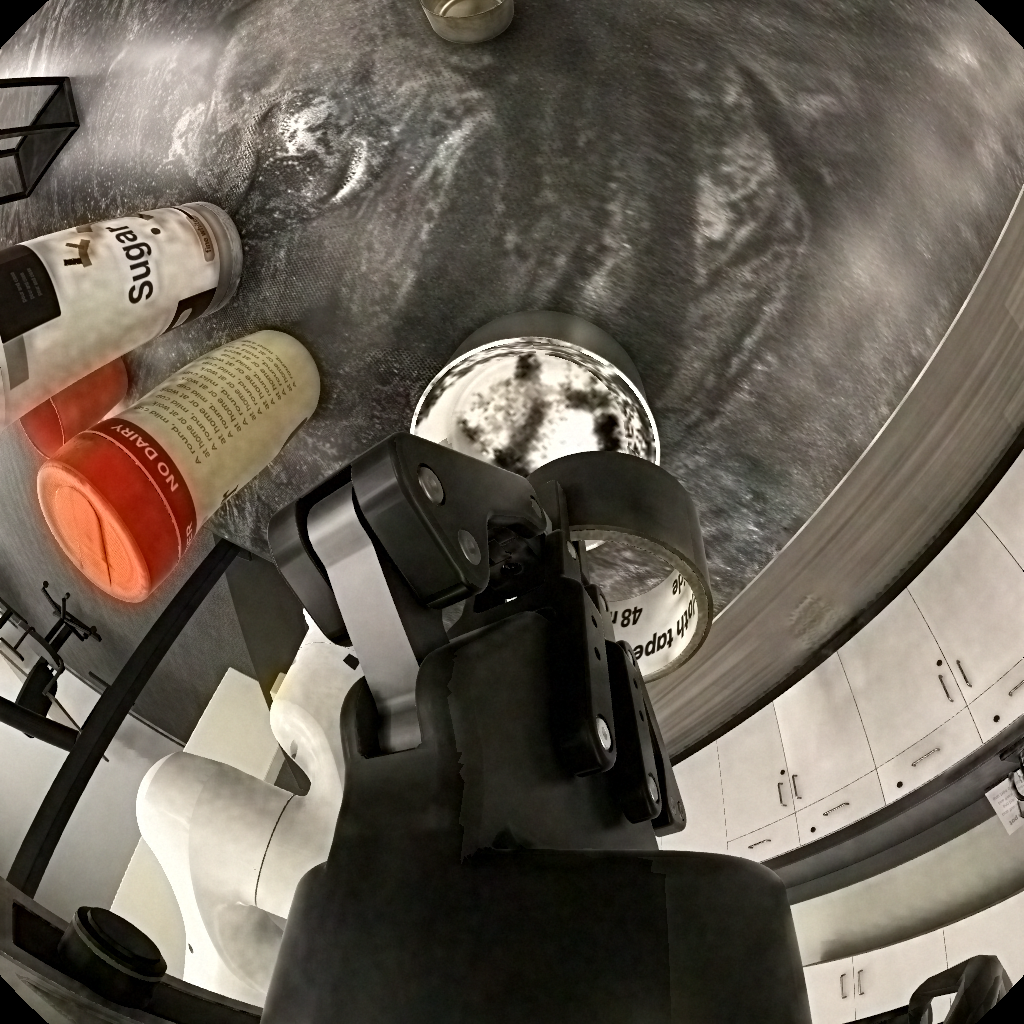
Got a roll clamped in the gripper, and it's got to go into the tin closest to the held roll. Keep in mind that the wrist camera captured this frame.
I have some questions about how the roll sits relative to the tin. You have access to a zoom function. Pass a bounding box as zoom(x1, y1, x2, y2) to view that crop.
zoom(290, 170, 840, 720)
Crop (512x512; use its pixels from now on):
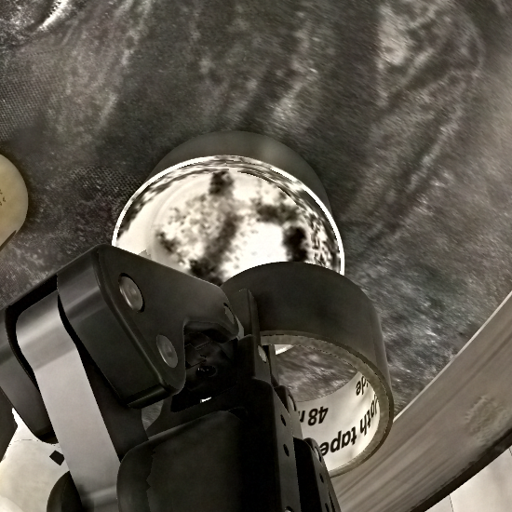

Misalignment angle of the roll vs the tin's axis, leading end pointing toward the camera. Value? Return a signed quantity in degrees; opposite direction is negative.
0

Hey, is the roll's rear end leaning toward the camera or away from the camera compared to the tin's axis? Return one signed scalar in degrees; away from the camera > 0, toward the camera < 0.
0

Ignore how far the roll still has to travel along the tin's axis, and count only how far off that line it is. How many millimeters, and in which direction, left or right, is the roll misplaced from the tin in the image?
33.1 mm, right

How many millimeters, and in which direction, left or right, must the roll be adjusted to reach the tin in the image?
33.1 mm, left

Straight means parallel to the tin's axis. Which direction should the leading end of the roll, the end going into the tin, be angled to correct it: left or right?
left

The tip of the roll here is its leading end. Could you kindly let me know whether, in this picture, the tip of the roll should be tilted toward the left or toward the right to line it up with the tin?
The tip should be tilted toward the left.

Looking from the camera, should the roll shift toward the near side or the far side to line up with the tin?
Near side

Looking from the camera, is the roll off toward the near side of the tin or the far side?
Far side

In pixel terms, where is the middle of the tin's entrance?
[225, 271]

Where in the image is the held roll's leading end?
[289, 343]

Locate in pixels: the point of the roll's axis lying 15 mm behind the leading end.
[288, 364]

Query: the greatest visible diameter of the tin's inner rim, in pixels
226

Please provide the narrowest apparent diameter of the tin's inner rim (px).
196

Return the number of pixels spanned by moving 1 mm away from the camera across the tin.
1.7

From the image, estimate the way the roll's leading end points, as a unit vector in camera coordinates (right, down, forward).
[0.19, -0.57, 0.80]

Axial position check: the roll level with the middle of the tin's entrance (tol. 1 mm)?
no

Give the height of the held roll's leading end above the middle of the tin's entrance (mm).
27.0

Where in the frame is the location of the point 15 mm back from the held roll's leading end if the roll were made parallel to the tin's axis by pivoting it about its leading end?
[290, 364]

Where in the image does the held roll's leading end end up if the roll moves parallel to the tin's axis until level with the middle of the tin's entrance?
[288, 311]

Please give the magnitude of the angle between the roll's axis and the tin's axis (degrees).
4
